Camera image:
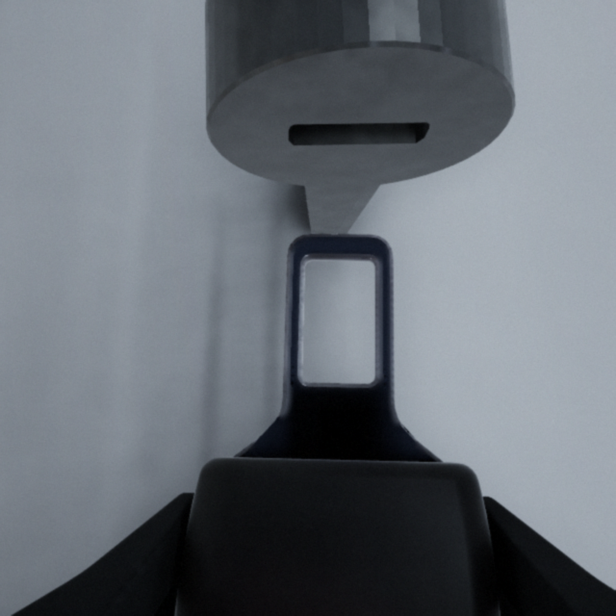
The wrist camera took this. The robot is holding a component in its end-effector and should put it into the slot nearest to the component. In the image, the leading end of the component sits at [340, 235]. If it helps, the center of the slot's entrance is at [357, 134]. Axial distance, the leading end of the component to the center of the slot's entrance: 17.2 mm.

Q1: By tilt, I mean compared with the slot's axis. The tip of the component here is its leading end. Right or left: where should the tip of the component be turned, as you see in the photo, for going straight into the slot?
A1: left

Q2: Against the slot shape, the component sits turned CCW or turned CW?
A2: CCW

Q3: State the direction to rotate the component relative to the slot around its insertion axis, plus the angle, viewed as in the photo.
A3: clockwise, 5°

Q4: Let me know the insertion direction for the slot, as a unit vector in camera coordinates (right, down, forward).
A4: [-0.04, -0.99, 0.16]

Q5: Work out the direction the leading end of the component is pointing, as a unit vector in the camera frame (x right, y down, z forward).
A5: [0.02, -0.98, 0.21]

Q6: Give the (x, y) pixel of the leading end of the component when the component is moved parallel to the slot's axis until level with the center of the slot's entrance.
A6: [335, 149]

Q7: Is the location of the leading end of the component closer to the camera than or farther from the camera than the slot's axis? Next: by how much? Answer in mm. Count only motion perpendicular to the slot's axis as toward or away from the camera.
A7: Farther, 5.9 mm

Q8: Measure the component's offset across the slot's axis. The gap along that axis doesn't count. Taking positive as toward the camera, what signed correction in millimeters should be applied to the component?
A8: +5.9 mm

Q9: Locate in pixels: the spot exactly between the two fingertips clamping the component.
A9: [334, 521]

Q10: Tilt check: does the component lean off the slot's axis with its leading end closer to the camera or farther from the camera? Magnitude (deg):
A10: Farther, 3°
